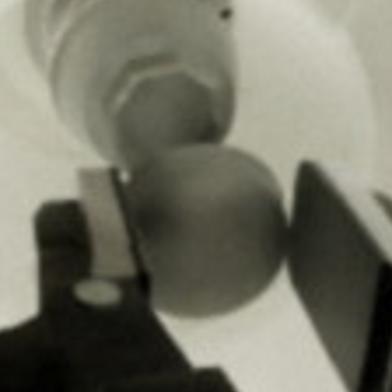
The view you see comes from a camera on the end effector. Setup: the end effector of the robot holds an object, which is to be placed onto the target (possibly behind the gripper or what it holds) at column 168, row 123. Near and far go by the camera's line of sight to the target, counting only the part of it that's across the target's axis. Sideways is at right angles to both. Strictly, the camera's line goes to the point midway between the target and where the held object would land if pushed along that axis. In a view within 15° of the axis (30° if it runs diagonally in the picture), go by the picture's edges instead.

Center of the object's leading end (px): (196, 222)
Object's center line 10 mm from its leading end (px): (208, 259)
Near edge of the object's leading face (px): (162, 153)
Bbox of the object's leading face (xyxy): [106, 144, 284, 293]
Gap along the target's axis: 2.9 cm
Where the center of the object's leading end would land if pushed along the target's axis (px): (164, 150)
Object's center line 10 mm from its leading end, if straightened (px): (209, 252)
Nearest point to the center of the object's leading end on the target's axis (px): (202, 192)
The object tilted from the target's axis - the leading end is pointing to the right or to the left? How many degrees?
Right, 4 deg
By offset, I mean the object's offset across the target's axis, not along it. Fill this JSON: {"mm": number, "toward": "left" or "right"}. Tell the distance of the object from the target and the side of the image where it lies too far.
{"mm": 3, "toward": "left"}
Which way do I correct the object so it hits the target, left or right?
right
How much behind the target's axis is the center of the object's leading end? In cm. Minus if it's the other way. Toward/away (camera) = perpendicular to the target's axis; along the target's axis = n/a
0.5
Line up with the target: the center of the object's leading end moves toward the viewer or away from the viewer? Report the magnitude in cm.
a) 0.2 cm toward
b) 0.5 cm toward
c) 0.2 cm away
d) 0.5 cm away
b
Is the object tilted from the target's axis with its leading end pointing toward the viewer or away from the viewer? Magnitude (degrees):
Toward, 7 deg
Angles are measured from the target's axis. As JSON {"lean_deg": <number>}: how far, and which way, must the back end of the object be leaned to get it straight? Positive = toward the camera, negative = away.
{"lean_deg": 7}
